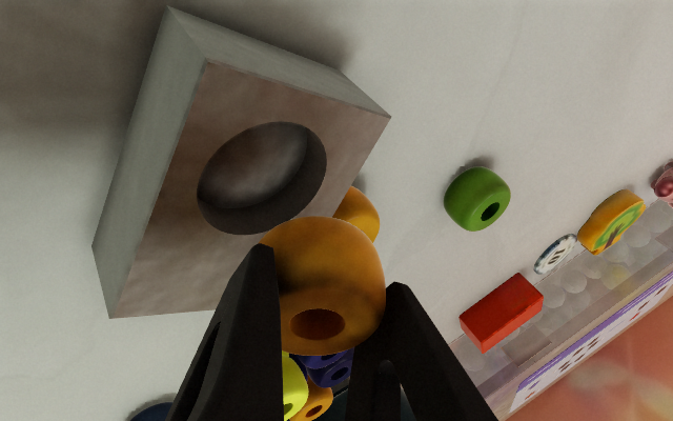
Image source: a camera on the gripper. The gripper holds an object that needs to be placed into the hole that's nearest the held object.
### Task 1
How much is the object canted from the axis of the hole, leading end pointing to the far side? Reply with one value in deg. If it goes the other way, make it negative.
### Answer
12
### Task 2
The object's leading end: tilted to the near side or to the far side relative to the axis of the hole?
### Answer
Far side
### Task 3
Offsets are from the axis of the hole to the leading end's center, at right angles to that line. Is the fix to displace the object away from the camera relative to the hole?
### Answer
No
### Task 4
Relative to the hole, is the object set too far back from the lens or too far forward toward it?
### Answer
Too far back from the lens, 5.0 mm.
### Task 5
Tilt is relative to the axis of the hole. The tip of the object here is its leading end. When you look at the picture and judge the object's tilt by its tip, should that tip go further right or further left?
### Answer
The tip should go further left.
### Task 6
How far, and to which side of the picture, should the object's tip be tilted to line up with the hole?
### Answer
24° to the left
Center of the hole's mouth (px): (266, 182)
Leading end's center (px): (314, 253)
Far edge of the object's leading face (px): (332, 286)
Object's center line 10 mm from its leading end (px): (315, 289)
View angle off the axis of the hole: 45°
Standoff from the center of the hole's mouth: 21.8 mm
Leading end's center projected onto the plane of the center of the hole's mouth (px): (274, 194)
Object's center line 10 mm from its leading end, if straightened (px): (336, 286)
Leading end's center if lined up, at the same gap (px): (306, 242)
